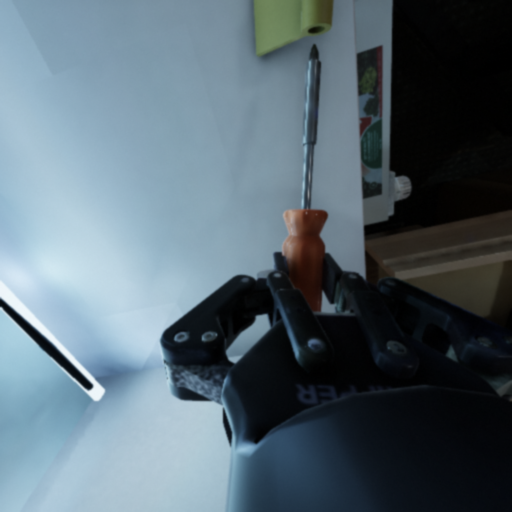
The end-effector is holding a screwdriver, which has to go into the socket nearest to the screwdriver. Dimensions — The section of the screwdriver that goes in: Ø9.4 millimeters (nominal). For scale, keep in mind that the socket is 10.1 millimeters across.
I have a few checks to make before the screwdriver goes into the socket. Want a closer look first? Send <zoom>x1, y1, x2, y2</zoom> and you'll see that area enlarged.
<zoom>250, 0, 350, 100</zoom>
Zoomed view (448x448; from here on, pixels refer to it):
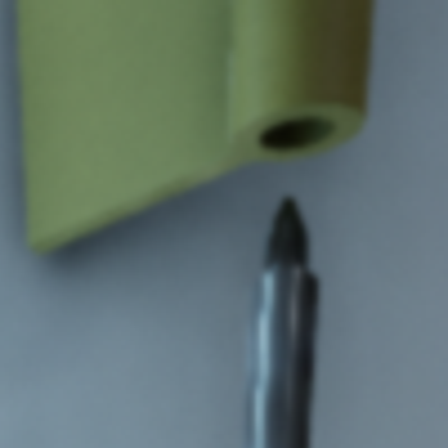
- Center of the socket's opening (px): (296, 134)
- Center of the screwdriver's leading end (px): (289, 198)
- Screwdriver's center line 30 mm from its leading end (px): (276, 434)
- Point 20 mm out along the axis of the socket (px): (287, 320)
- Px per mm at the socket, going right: 7.7
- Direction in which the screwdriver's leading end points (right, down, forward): [0.02, -0.99, -0.16]
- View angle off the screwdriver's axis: 56°
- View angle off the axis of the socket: 73°
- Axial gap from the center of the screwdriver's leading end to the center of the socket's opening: 6.4 mm
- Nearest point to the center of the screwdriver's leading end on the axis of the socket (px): (293, 196)
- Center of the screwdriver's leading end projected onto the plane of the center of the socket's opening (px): (291, 136)

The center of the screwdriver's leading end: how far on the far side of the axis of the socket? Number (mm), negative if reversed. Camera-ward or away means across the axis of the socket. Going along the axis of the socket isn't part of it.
0.4

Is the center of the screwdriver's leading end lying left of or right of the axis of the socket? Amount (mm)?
Left, 0.6 mm

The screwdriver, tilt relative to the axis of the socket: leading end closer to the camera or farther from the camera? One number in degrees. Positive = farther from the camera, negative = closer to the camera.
19

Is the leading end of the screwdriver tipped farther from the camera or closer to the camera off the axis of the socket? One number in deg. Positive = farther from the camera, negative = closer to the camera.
19
